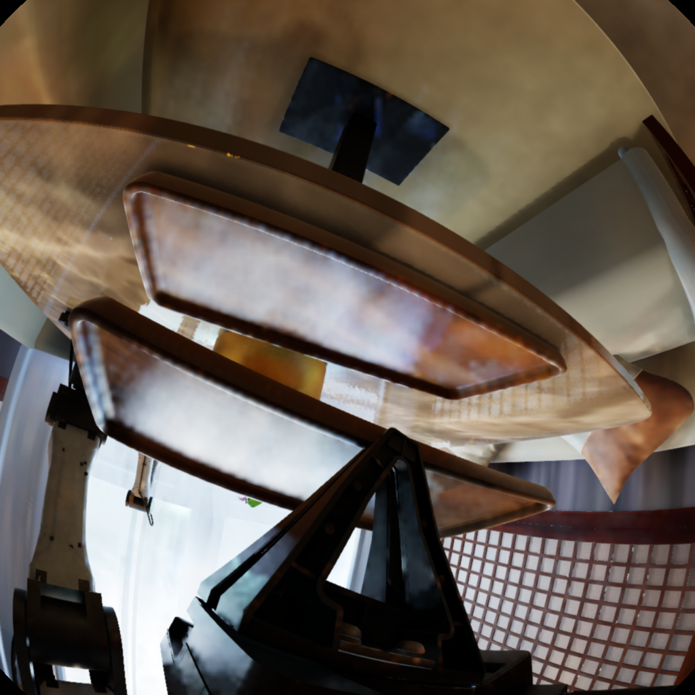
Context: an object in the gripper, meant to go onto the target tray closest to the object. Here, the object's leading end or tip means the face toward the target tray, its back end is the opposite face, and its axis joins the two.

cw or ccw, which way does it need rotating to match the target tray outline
ccw
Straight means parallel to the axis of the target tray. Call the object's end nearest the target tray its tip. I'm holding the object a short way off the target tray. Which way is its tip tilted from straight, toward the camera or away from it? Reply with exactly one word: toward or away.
away
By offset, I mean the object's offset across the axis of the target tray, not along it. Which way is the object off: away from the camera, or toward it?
away
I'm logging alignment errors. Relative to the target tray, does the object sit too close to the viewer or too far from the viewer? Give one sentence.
It sits too far from the viewer.
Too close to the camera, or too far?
Too far.
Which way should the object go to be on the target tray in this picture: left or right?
left
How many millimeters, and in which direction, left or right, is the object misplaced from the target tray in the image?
1.1 mm, right
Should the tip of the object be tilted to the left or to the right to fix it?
The tip should be tilted to the right.
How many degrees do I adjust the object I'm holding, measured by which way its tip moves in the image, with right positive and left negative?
1.9°
